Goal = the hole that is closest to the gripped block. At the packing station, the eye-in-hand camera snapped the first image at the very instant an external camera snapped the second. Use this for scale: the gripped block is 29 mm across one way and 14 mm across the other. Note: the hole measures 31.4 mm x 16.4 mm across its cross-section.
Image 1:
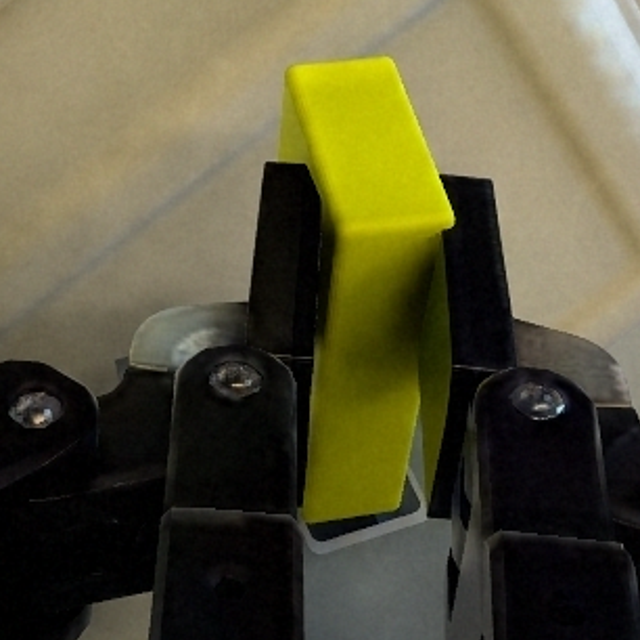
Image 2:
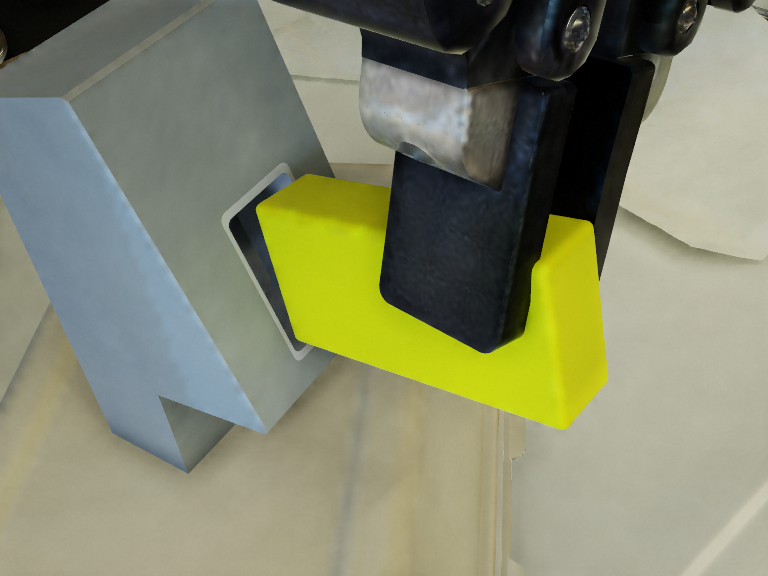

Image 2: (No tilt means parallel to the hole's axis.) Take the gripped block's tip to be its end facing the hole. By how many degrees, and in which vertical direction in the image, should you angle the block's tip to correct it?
3.5° down

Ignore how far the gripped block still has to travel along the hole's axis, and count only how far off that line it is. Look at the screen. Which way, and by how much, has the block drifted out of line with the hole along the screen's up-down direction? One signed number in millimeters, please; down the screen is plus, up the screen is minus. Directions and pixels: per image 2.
-1.5 mm

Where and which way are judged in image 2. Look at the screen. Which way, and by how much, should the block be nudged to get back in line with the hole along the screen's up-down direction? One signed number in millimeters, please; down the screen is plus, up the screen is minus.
+1.5 mm

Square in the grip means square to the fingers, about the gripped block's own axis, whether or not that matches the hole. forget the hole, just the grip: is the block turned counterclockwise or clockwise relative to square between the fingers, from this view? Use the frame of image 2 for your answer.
counterclockwise

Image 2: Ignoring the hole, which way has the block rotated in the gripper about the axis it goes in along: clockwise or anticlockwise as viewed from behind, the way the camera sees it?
anticlockwise

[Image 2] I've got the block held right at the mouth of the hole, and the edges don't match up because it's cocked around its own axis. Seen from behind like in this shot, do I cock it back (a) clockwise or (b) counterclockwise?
b

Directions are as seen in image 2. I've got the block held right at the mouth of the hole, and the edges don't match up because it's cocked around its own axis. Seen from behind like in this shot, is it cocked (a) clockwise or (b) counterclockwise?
a
